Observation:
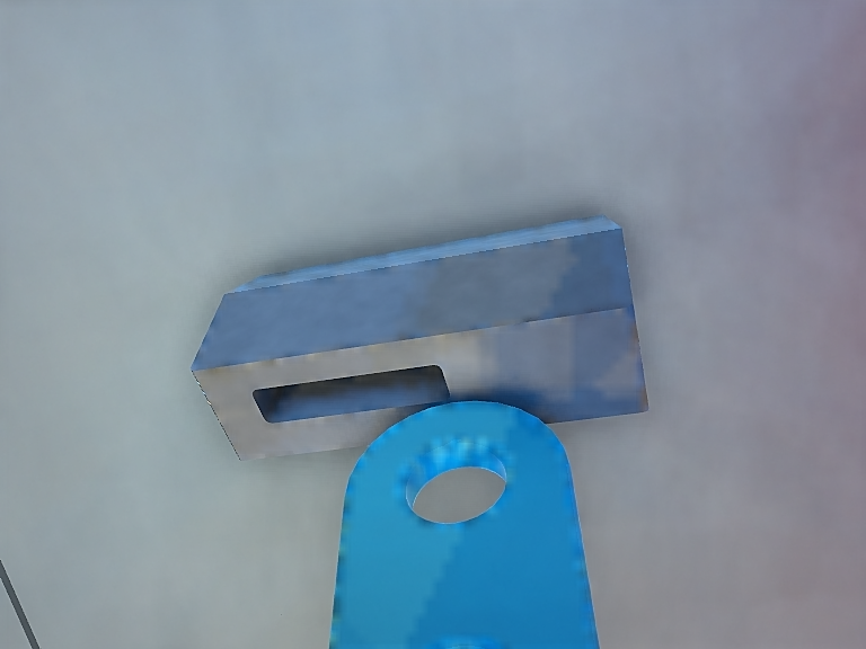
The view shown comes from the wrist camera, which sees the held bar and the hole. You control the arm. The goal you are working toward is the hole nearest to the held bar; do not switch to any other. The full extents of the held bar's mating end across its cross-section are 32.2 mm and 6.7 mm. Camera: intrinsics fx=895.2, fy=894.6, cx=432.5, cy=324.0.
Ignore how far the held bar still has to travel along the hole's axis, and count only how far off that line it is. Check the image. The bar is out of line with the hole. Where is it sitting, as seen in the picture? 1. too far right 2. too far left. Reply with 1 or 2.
1
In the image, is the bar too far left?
No
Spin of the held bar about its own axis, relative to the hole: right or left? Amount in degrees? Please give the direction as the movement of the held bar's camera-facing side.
right, 2°
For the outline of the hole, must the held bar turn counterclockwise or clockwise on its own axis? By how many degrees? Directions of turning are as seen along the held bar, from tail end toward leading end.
counterclockwise, 2°
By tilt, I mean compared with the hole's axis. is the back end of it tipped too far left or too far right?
right
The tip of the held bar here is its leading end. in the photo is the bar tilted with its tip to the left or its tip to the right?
left
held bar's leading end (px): (456, 414)
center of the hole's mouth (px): (350, 395)
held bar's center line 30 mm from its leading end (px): (460, 563)
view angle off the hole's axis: 44°
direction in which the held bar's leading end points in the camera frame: [0.00, -0.62, 0.79]
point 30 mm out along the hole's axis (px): (316, 537)
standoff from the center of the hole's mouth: 2.0 mm
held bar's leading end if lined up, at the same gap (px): (348, 403)
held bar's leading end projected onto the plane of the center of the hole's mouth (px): (457, 405)
